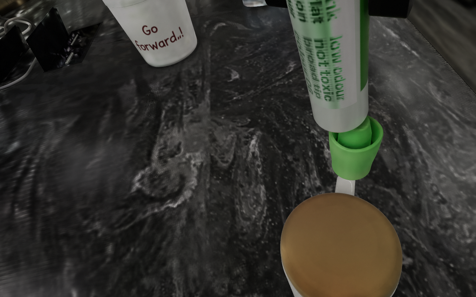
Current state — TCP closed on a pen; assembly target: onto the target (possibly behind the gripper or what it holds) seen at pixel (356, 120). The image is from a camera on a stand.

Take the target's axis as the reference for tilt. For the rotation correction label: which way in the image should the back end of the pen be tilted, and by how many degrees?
Right, 4°
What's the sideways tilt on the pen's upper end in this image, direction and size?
Left, 4°
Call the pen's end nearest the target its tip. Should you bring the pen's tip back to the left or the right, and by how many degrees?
The left, 4°
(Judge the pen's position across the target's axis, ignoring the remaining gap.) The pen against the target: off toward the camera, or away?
away
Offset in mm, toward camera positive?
-1.4 mm
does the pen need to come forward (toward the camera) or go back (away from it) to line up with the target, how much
forward, 1.4 mm
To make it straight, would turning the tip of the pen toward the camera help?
Yes
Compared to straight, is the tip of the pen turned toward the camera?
No
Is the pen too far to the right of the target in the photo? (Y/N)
N
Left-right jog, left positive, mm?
-5.7 mm
